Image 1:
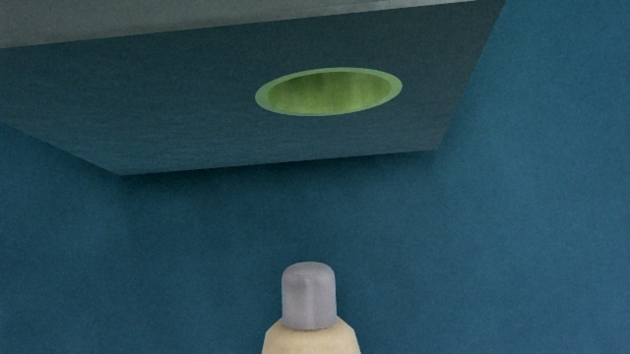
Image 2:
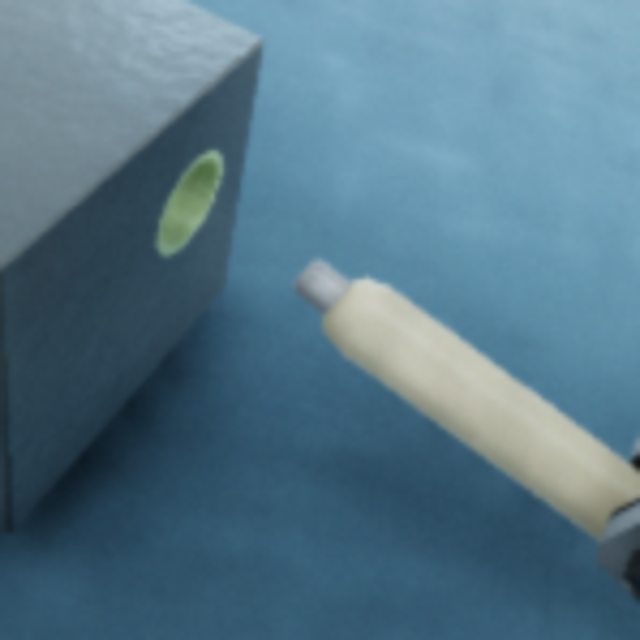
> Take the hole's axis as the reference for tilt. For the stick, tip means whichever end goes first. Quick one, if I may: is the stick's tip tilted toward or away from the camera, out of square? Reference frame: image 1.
Toward

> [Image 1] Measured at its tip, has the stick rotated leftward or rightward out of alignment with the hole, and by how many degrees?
Rightward, 2°

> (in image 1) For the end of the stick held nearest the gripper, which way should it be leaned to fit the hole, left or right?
right

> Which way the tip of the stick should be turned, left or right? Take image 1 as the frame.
It should be turned to the left.

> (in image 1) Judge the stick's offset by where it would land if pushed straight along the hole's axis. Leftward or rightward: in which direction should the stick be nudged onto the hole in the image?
Rightward
